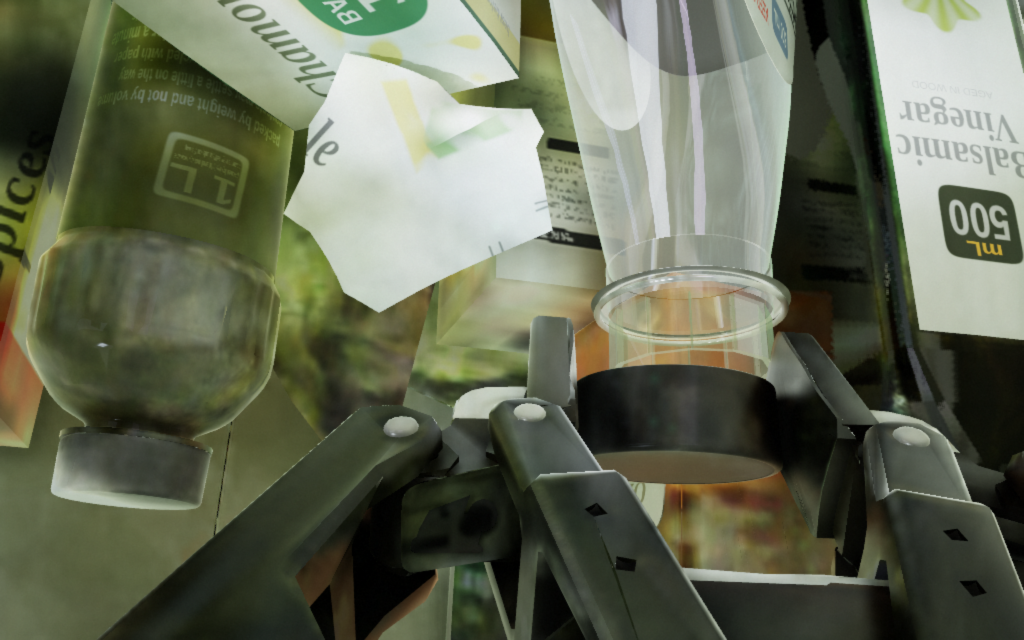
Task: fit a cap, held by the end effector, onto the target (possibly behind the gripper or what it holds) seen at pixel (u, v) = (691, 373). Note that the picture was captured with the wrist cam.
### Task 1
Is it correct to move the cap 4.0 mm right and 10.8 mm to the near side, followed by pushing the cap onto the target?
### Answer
Not yet. That move goes the wrong way. Move the cap 4.0 mm right and 10.8 mm to the far side. Then guide it straight on.
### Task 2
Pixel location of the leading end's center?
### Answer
(671, 389)
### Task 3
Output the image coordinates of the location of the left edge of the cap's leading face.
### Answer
(571, 390)
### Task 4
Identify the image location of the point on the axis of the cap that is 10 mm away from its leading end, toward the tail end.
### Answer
(672, 441)
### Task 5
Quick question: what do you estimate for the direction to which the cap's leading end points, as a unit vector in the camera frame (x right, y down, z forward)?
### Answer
[0.04, -0.95, 0.31]
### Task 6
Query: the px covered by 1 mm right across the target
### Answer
5.0
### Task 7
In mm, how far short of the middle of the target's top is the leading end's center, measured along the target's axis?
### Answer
6.3 mm
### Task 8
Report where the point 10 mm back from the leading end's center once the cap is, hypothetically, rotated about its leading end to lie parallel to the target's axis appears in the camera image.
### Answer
(672, 441)
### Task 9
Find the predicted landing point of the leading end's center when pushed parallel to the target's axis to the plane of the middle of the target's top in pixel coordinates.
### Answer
(670, 358)
